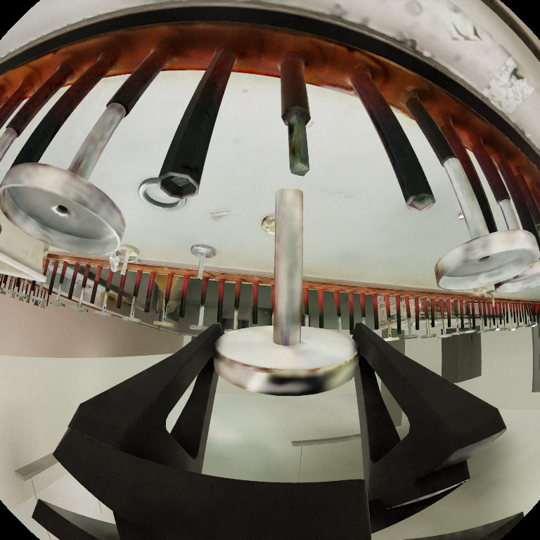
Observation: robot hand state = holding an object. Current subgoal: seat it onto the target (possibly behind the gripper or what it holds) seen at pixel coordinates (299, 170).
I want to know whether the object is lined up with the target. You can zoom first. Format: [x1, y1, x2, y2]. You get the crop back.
[230, 160, 350, 280]
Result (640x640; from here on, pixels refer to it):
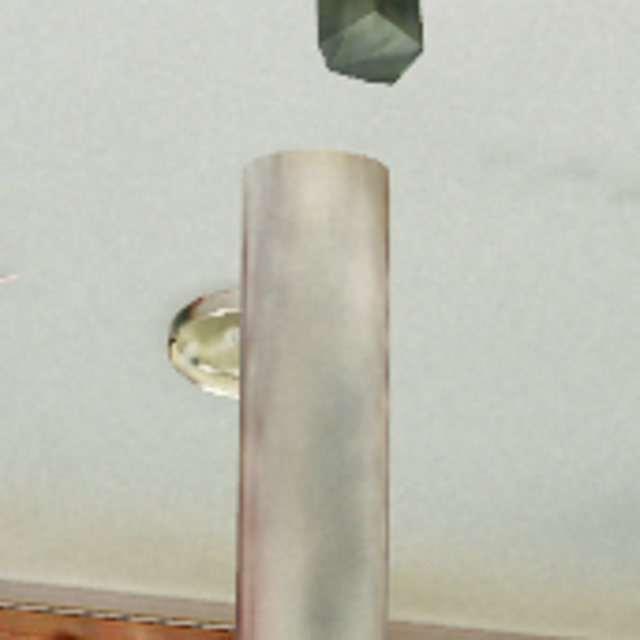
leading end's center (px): (315, 172)
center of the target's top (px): (370, 56)
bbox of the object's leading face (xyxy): [242, 149, 388, 193]
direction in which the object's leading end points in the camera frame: [0.02, -1.00, -0.01]
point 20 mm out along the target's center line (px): (372, 255)
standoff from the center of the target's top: 7.5 mm
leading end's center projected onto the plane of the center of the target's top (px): (316, 105)
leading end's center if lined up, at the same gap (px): (371, 125)

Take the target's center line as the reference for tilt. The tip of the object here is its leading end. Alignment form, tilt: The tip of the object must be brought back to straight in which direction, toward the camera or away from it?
The tip must be brought back 20° away from the camera.

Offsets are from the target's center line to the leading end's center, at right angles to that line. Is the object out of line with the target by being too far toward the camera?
No

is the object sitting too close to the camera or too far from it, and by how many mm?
too far from the camera, 6.5 mm
